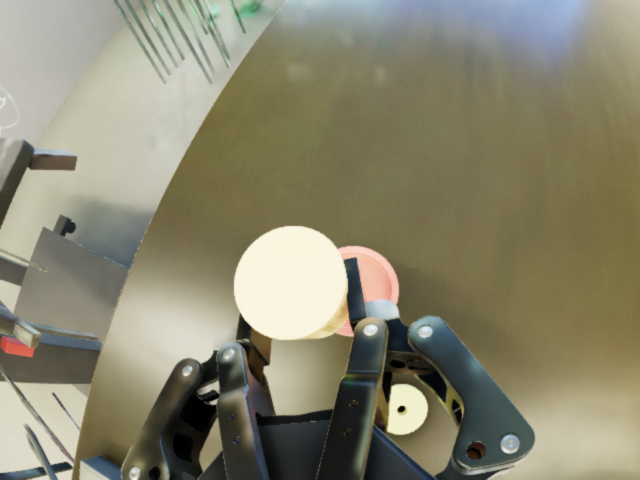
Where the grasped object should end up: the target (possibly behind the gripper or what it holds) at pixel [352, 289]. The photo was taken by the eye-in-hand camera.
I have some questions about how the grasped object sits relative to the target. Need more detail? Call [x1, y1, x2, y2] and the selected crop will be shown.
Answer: [220, 210, 430, 420]
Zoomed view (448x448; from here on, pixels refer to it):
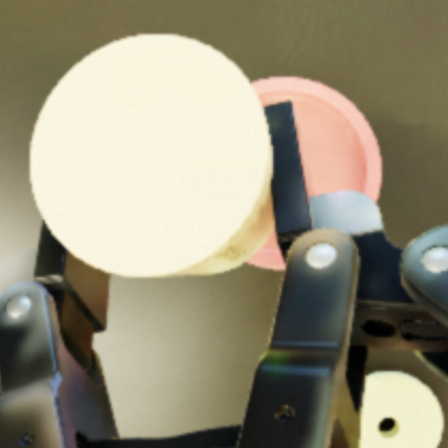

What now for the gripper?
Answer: Tilt the grasped object's top 5 deg to the right, pivoting on its leading end. Move the grasped object 18.9 mm to the right and 10.4 mm toward the top of the picture. Then guide it straight in.

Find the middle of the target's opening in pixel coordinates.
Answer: (283,169)

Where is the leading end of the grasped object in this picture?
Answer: (206,199)

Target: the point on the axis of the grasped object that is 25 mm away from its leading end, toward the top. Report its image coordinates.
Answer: (180,180)

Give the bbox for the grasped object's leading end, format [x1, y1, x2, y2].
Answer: [135, 128, 280, 273]

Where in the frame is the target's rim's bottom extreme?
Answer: (285,253)

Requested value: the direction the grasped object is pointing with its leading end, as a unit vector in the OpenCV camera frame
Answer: [0.21, 0.35, 0.91]

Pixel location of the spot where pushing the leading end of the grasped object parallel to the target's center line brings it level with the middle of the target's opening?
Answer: (215,208)

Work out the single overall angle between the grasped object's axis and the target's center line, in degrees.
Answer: 5 deg
